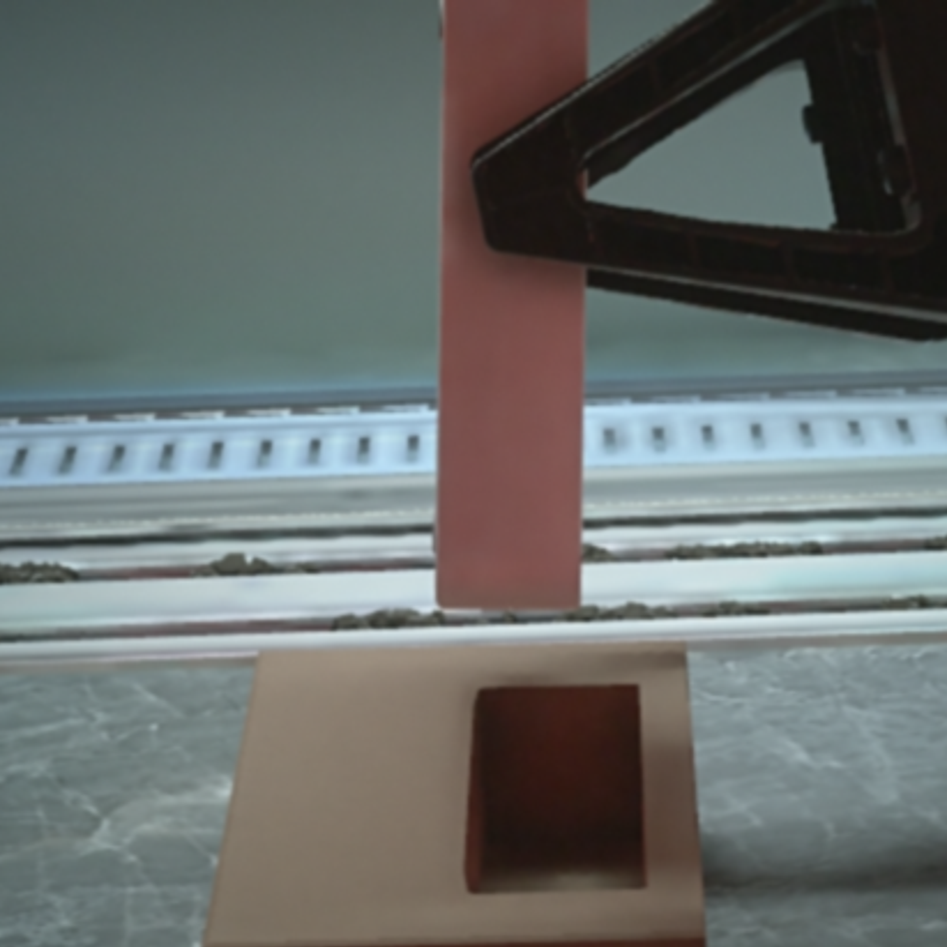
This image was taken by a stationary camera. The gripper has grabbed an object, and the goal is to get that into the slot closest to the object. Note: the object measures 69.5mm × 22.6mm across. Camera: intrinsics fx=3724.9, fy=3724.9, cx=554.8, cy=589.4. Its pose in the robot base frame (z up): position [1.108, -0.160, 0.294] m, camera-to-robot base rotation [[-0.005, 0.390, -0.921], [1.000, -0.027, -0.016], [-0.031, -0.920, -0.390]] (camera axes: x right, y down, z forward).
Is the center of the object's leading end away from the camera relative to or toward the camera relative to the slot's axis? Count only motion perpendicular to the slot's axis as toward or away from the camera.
Away
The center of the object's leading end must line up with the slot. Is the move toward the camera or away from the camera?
Toward
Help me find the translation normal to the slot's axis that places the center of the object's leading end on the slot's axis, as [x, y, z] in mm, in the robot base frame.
[13.1, 6.4, 0.0]
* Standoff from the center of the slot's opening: 24.3 mm
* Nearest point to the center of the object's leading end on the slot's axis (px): (551, 642)
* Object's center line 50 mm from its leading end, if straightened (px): (499, 311)
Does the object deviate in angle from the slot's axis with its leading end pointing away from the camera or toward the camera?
Toward
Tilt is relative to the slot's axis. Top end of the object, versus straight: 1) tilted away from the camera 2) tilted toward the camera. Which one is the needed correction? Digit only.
2
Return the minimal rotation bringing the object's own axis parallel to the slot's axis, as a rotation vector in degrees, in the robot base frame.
[2, 23, 0]
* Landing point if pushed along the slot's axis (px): (516, 748)
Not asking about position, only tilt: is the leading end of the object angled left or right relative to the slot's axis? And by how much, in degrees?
Left, 2.9°
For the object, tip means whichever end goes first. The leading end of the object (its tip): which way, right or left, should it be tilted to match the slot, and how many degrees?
Right, 2.9°
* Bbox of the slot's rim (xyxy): [462, 683, 647, 894]
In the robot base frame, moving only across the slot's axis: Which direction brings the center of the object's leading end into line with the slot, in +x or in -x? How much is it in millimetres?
+x, 13.1 mm
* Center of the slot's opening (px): (555, 782)
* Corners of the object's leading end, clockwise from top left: (434, 610), (448, 607), (580, 609), (580, 612)
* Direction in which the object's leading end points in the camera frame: [-0.01, 1.00, 0.00]
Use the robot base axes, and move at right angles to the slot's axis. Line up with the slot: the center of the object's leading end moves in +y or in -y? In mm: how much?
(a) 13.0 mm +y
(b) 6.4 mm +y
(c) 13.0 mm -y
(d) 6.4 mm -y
b
